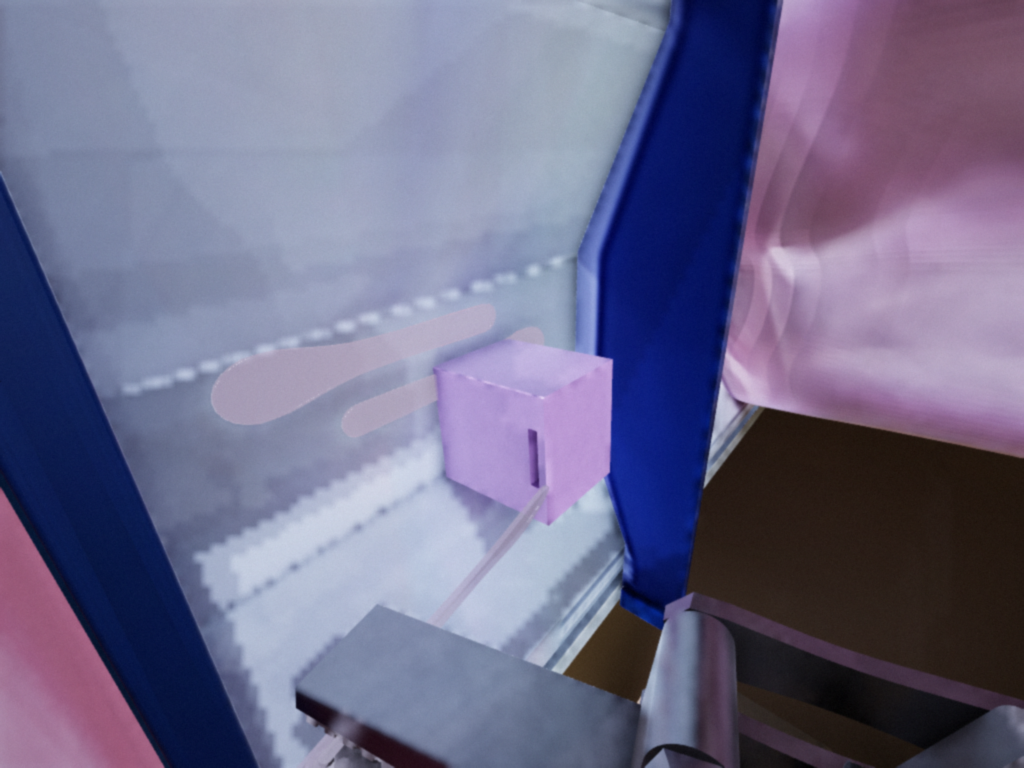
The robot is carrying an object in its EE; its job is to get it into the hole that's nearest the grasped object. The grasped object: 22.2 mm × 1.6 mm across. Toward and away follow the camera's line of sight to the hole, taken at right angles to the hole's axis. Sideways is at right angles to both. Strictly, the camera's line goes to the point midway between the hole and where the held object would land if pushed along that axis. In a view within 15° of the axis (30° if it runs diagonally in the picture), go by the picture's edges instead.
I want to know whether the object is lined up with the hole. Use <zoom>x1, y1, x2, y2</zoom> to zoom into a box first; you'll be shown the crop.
<zoom>290, 340, 570, 620</zoom>
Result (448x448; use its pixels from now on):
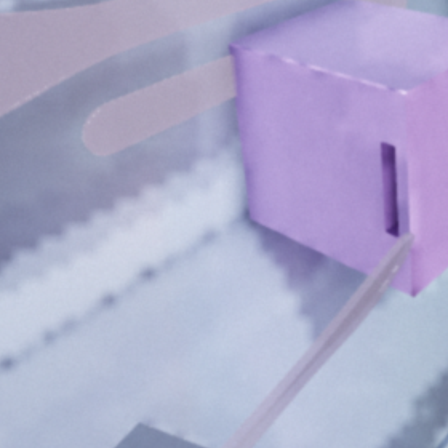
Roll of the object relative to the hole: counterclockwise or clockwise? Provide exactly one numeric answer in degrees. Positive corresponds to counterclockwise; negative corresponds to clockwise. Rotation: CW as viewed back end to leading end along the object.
-22.2
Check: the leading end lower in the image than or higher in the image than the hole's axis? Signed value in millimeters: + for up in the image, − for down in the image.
-14
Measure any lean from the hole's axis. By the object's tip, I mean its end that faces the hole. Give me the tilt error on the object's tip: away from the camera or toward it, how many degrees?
Away from the camera, 16.4°
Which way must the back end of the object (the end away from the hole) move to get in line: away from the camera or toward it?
Away from the camera
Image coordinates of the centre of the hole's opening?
(389, 190)
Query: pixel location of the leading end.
(406, 251)
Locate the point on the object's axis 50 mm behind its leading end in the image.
(303, 370)
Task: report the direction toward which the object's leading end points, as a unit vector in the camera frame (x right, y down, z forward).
[0.43, -0.23, 0.87]
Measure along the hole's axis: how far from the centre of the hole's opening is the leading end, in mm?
0 mm
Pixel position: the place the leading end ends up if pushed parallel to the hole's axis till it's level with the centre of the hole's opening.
(407, 250)
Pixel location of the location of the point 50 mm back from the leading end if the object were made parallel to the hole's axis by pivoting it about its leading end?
(250, 375)
